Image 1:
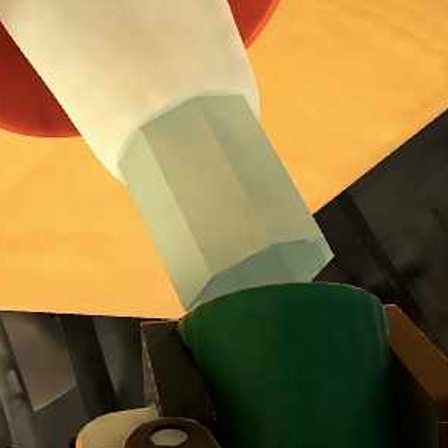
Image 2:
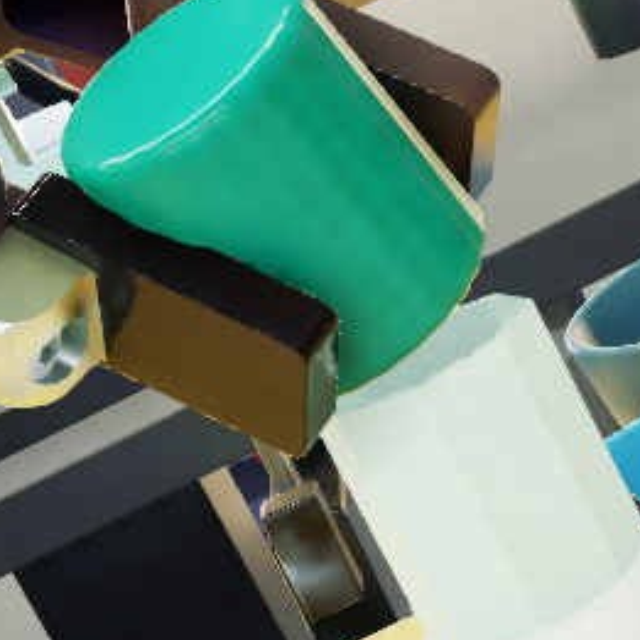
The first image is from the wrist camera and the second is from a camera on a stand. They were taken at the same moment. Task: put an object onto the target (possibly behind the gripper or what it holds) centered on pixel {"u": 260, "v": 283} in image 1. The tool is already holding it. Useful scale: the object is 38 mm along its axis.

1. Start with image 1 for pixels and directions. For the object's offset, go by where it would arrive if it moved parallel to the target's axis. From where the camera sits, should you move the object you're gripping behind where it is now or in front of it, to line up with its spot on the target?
Behind
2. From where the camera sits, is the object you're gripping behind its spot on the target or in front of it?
In front
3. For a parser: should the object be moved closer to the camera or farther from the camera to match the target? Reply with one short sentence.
It should be moved farther from the camera.
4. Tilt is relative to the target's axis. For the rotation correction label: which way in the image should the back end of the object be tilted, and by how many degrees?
Right, 19°
